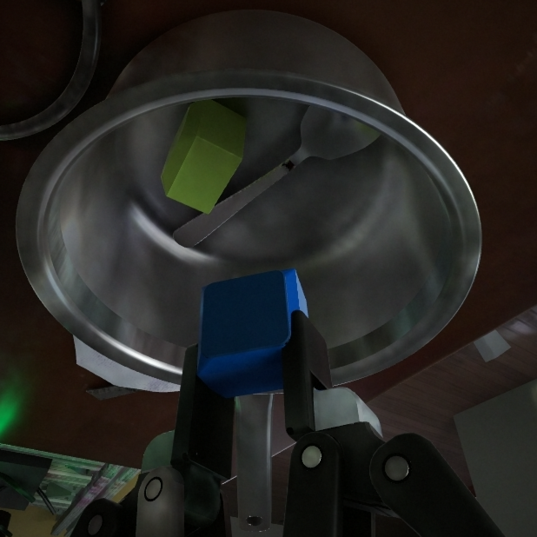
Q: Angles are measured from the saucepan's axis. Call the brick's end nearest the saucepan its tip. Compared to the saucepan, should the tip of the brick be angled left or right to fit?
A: Right.
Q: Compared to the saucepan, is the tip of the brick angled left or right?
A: Left.
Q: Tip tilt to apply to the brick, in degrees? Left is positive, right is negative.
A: -3°
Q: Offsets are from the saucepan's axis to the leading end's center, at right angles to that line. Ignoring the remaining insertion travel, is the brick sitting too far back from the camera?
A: No.
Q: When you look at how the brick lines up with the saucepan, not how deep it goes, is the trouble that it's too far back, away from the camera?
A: No
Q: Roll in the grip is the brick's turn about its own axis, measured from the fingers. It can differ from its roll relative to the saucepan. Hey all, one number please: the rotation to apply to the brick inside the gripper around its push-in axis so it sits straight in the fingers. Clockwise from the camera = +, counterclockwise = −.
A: -14°
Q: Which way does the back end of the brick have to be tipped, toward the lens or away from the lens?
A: Toward the lens
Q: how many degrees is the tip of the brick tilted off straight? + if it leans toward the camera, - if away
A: +5°
